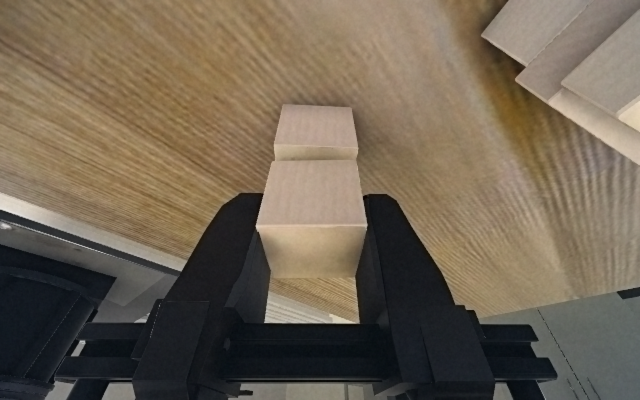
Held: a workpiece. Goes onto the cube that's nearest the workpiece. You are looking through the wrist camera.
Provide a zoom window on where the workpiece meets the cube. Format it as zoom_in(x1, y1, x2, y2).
zoom_in(210, 90, 400, 280)
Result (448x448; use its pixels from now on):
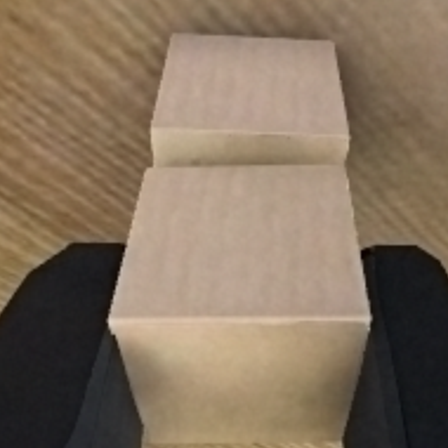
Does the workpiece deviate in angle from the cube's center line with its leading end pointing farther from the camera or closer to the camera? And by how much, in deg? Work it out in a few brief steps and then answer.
Leading end at [248, 234]
20 mm back along its center line: [246, 334]
If it were straight, that would be at [244, 336]
The difference has a component of 1.5 px closer to the camera
At about 4.13 px/mm, that's 1.5 / 4.13 = 0.4 mm
Its rear end leans asin(0.4 / 20) = 1° that way, so its leading end points farther from the camera
So: farther, 1°
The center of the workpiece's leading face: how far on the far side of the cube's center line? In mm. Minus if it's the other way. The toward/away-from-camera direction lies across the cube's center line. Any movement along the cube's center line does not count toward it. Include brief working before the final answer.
Leading end at [248, 234], cube at [248, 208]
Gap along the axis ≈ 4.3 mm
Pushed straight on, it lands at [248, 216]
Its miss has a component of 8.1 px farther from the camera
Scale that way ≈ 4.4 px/mm
Offset = 8.1 / 4.4 = 1.8 mm
So: 1.8
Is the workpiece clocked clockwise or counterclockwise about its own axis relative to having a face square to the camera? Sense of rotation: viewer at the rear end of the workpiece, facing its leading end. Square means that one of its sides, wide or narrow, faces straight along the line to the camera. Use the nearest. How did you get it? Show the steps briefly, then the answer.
Across its leading end, its midline runs from [159, 235] to [337, 233]
Square to the camera, that would run from [159, 232] to [336, 236]
So it's rolled about 3° counterclockwise
So: counterclockwise
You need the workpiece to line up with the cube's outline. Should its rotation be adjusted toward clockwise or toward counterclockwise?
It should be adjusted toward clockwise.
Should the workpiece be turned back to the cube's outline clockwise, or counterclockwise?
clockwise
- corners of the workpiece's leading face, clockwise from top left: [145, 163], [345, 160], [330, 290], [171, 292]
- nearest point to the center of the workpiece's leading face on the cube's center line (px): [247, 226]
